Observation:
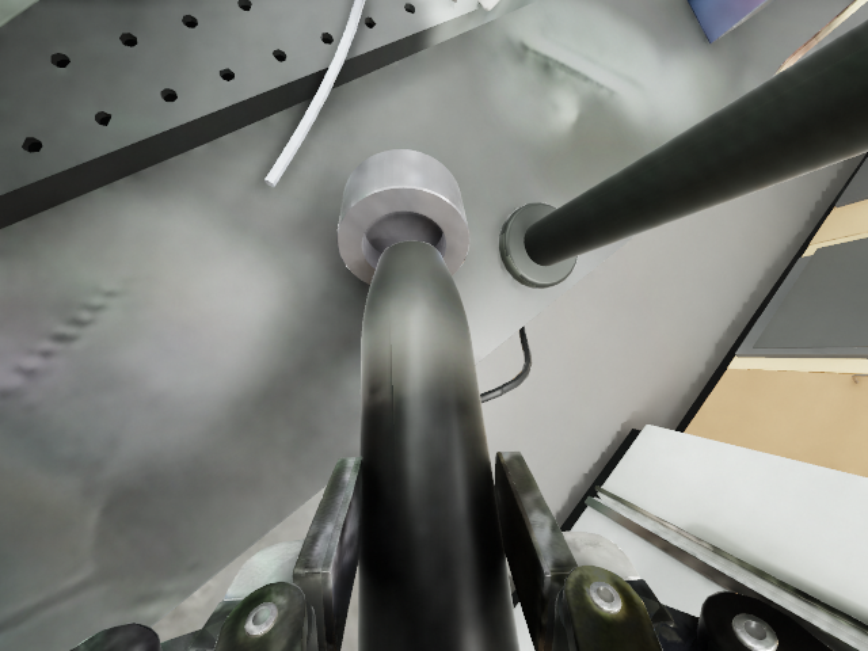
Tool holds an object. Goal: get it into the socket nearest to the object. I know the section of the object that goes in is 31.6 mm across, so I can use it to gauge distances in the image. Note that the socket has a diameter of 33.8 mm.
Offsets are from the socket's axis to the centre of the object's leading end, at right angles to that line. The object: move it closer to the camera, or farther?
Closer

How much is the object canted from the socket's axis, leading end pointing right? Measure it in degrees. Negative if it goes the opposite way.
-1

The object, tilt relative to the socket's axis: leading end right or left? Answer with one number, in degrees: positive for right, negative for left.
-1

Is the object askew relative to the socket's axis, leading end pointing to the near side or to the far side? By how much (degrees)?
Near side, 11°

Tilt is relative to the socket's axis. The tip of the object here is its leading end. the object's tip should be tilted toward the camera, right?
no

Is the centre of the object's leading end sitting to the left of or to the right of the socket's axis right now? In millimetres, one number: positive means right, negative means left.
2.2

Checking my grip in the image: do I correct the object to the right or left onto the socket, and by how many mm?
Left, 2.2 mm
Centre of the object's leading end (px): [410, 258]
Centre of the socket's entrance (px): [404, 248]
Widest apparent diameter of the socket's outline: 85 px
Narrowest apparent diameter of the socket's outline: 67 px
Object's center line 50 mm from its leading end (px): [419, 377]
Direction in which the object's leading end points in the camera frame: [-0.09, -0.89, 0.44]
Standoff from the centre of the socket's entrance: 2.7 mm
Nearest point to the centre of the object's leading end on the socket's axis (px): [404, 252]
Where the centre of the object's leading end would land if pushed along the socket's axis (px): [410, 254]
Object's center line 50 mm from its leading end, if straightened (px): [415, 365]
